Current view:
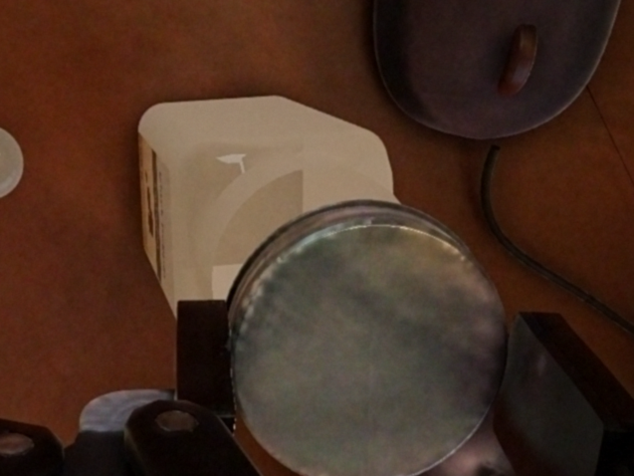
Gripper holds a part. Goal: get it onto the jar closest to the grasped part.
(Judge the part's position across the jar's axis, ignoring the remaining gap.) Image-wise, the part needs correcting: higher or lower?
Higher

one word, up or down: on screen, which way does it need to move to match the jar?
up
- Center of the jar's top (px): (316, 275)
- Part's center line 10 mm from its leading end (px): (367, 356)
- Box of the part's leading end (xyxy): [219, 199, 490, 462]
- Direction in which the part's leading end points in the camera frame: [-0.01, -0.32, 0.95]
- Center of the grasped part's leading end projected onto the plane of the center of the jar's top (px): (322, 300)
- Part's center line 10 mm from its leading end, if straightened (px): (374, 357)
